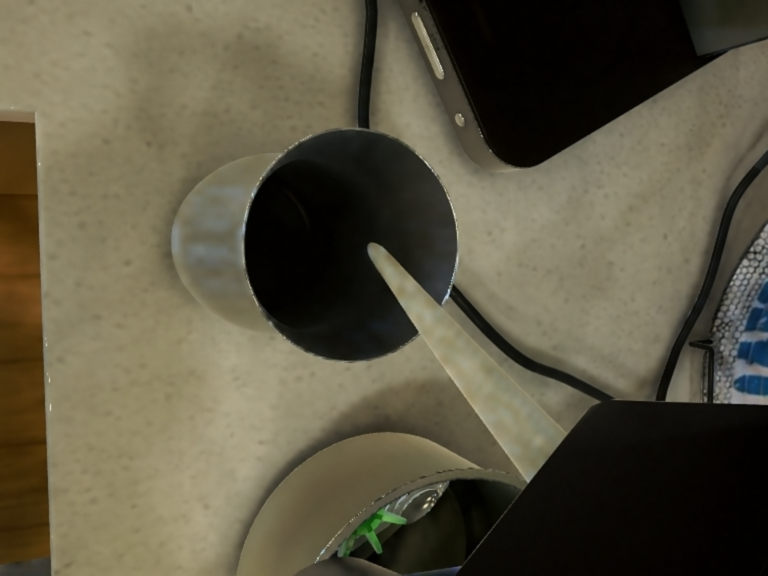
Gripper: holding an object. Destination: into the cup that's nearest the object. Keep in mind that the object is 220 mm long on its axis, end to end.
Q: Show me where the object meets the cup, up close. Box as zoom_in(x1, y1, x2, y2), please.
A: zoom_in(130, 110, 590, 570)
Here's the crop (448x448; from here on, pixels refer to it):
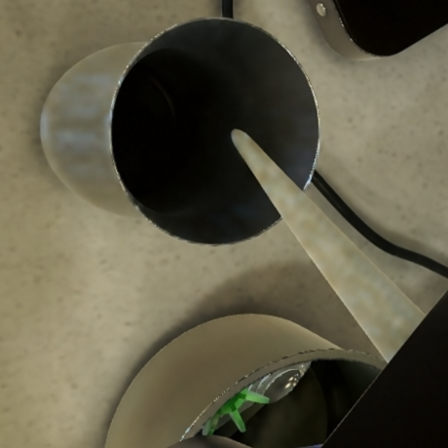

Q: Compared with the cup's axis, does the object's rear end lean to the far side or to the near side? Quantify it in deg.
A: Near side, 16.7°

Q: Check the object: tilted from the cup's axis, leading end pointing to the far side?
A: Yes

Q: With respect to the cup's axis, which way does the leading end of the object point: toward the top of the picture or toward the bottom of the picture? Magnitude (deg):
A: Up, 7.7°

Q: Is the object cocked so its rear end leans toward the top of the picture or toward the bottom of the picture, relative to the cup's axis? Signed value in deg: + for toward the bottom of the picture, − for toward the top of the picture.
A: 7.7
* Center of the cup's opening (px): (221, 132)
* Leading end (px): (234, 132)
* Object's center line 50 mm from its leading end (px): (256, 157)
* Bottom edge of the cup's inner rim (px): (219, 243)
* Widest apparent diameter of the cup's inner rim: 223 px
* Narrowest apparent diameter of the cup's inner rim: 206 px
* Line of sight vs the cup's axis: 22.5°
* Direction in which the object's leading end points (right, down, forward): [-0.13, -0.19, 0.97]
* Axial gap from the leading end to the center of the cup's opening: 1.22 cm
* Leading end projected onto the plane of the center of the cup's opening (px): (221, 132)
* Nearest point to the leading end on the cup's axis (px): (235, 132)
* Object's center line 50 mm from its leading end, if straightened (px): (307, 134)
